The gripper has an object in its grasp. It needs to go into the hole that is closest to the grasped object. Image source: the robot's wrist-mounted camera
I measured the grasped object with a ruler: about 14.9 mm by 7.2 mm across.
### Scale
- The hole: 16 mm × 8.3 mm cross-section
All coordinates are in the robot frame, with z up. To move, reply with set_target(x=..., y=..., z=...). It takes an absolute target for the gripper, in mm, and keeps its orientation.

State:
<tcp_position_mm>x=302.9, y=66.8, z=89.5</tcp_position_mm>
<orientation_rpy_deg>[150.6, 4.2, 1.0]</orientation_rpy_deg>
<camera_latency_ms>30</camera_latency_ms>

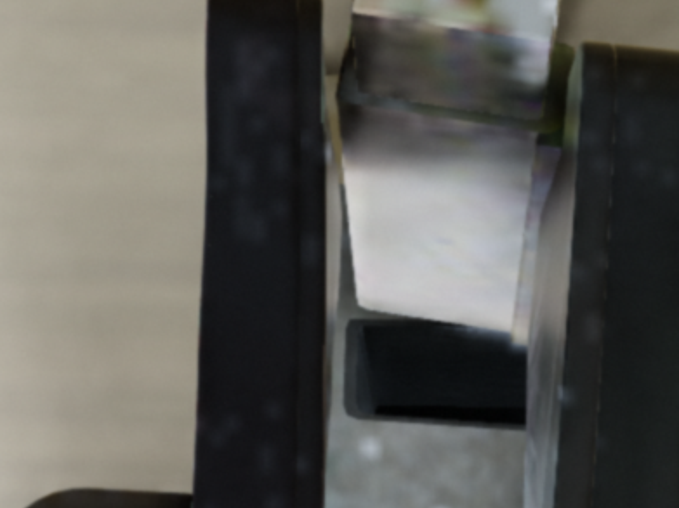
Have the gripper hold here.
set_target(x=302.9, y=66.8, z=89.5)
